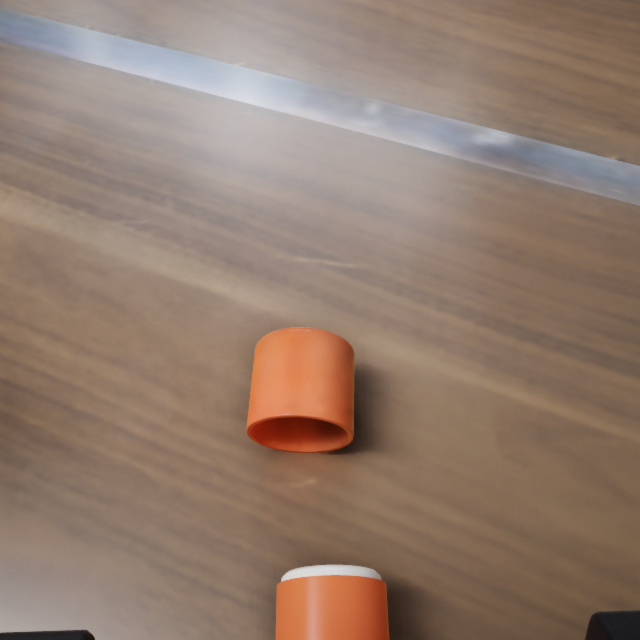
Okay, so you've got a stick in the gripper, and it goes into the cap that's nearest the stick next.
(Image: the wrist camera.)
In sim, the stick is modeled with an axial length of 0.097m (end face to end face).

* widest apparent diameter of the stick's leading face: 99 px
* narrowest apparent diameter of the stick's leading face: 20 px
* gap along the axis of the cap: 33.2 mm
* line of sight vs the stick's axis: 79.3°
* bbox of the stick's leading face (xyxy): [281, 563, 381, 583]
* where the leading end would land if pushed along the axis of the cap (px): (335, 435)
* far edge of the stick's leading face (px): (329, 583)
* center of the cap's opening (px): (299, 435)
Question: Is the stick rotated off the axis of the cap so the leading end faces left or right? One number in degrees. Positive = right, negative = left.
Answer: -3.0
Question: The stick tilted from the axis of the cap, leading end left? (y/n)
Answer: yes
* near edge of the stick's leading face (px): (333, 563)
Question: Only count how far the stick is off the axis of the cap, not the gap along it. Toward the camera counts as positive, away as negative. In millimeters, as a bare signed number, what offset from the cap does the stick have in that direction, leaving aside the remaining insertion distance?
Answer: 1.1
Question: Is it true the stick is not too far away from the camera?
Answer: Yes
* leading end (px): (331, 574)
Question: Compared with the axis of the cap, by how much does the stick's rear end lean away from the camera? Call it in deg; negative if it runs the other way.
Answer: -1.7
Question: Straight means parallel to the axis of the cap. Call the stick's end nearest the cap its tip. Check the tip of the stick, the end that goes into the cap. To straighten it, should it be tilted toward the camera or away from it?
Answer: Toward the camera
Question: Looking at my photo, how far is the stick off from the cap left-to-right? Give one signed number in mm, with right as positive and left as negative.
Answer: +9.1 mm
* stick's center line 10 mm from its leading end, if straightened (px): (329, 622)
